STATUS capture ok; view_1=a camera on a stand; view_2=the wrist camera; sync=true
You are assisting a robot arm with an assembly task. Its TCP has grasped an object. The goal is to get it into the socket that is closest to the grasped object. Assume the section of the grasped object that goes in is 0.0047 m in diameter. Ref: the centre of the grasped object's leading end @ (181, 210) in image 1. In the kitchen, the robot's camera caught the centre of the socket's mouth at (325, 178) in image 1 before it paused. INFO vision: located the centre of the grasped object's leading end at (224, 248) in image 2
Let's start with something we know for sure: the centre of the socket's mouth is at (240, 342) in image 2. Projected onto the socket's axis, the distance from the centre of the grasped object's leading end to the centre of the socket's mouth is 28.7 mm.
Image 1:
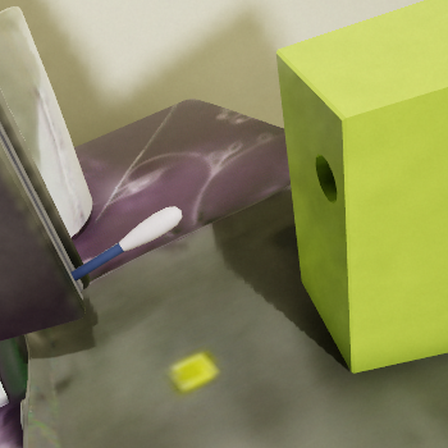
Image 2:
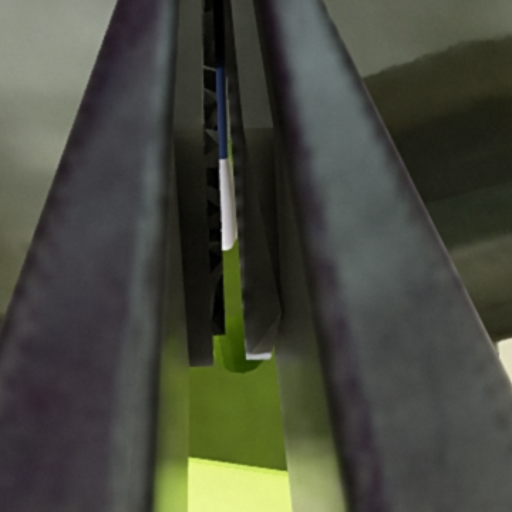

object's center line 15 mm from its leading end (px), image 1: (122, 246)
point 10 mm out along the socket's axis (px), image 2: (234, 308)
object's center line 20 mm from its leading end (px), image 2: (219, 123)
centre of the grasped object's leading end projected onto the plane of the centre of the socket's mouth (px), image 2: (241, 355)
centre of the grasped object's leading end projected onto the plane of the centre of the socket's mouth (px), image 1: (324, 169)
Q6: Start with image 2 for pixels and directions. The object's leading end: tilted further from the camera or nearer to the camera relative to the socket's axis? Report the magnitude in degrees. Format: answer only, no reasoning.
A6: 20 degrees nearer
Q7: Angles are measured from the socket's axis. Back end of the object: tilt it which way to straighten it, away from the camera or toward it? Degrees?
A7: Toward the camera, 20°
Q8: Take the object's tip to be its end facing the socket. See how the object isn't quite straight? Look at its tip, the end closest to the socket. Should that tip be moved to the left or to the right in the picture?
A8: Right
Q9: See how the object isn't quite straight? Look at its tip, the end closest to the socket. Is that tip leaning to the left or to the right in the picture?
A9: Left
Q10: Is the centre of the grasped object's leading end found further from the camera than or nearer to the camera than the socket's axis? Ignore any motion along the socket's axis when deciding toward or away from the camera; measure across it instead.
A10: nearer
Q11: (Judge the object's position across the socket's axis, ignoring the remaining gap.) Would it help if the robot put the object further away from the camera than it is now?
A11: Yes
